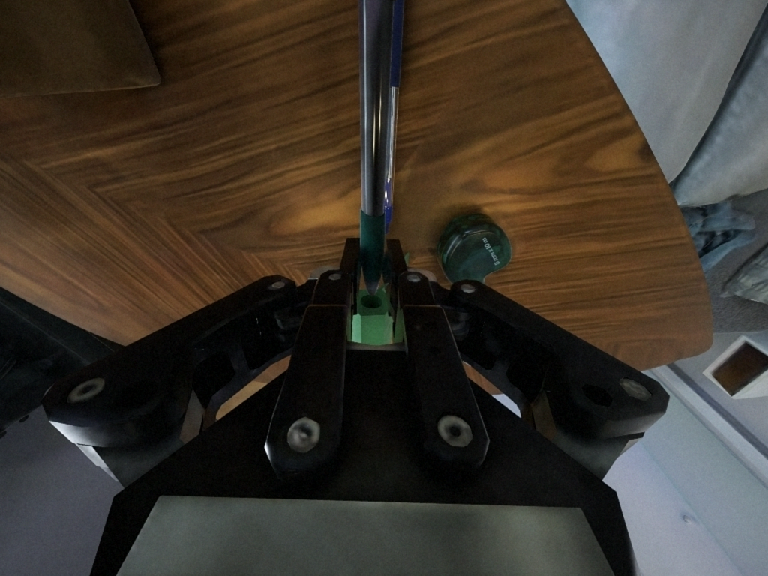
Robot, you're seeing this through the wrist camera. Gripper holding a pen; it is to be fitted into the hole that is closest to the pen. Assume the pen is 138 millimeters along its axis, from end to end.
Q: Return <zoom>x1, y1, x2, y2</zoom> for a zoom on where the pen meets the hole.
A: <zoom>320, 220, 430, 330</zoom>
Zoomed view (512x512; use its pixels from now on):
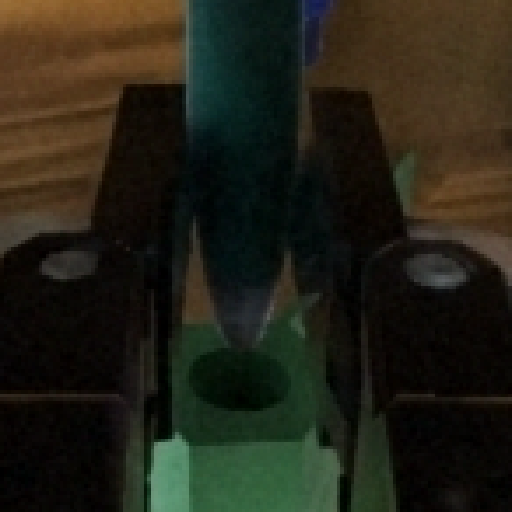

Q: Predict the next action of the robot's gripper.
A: Tilt the pen's tail end 7.0° to the far side, pivoting on its leading end. Shift the pen 4.6 mm to the far side. Then push it straight in.
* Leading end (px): (240, 344)
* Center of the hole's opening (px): (239, 378)
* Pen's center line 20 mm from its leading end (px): (243, 220)
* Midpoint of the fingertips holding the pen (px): (242, 168)
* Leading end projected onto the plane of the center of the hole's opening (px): (239, 403)
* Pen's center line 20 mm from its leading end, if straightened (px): (241, 206)
